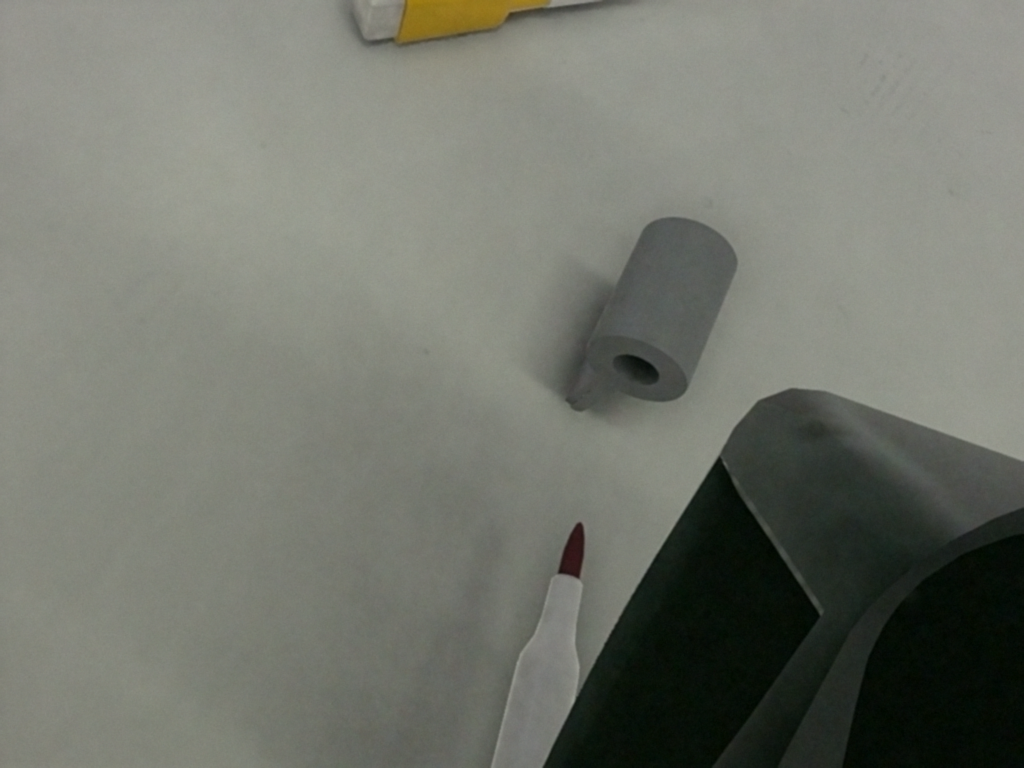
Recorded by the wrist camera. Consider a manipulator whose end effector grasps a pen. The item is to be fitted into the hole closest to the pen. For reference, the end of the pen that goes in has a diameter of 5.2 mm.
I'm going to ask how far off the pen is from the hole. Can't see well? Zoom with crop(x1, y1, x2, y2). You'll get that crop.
crop(350, 310, 790, 750)
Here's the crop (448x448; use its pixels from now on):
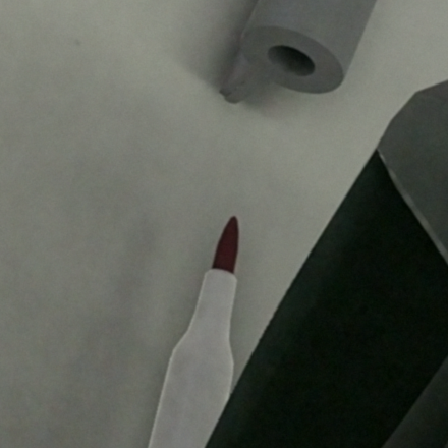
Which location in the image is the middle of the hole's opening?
[291, 60]
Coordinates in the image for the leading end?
[234, 216]
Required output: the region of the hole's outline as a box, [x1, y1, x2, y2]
[267, 45, 315, 76]
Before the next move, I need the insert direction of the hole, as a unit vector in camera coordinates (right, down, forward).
[0.41, -0.79, 0.45]
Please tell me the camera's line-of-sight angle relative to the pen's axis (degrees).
69°
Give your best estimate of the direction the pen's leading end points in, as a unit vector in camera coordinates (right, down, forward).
[0.24, -0.85, 0.46]
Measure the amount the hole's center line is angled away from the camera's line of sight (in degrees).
59°
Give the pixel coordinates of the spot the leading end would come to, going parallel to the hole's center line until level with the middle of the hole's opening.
[301, 64]
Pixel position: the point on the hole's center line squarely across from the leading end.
[223, 211]
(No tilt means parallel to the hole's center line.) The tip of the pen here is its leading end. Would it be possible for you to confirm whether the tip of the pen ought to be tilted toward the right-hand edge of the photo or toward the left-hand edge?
It ought to be tilted toward the right-hand edge.
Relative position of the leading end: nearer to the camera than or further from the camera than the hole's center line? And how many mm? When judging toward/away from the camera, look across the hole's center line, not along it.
Nearer, 0.3 mm
